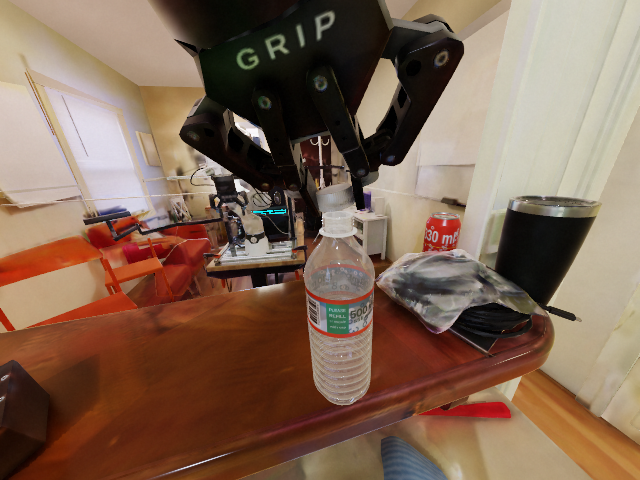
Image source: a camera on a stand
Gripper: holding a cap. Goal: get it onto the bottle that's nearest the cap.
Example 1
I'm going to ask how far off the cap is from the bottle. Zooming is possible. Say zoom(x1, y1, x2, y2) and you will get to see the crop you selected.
zoom(280, 160, 380, 260)
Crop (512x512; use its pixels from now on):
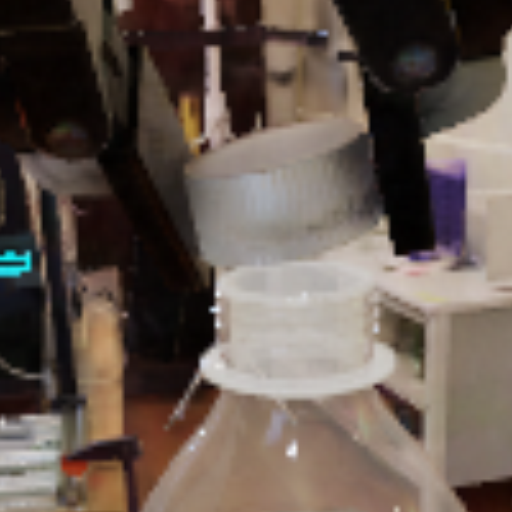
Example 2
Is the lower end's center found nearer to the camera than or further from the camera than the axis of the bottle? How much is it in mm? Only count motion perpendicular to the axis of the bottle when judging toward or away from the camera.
Hard to tell from this view: probably between 3.0 mm further and 18.0 mm further. I'd look again from closer, or from another side.
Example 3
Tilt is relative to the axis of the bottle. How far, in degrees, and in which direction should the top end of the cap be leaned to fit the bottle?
11° to the right
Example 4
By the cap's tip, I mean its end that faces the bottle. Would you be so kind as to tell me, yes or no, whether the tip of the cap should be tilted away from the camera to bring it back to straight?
No
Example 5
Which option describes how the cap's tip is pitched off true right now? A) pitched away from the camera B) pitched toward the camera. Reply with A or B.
A
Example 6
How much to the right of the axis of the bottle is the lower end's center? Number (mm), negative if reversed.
-0.5
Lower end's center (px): [291, 233]
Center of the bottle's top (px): [295, 277]
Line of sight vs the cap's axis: 73°
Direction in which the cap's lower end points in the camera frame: [0.25, 0.87, 0.43]
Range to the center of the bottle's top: 17.0 cm
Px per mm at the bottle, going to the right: 6.2
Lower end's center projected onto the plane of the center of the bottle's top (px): [292, 269]
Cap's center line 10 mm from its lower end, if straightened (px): [290, 171]
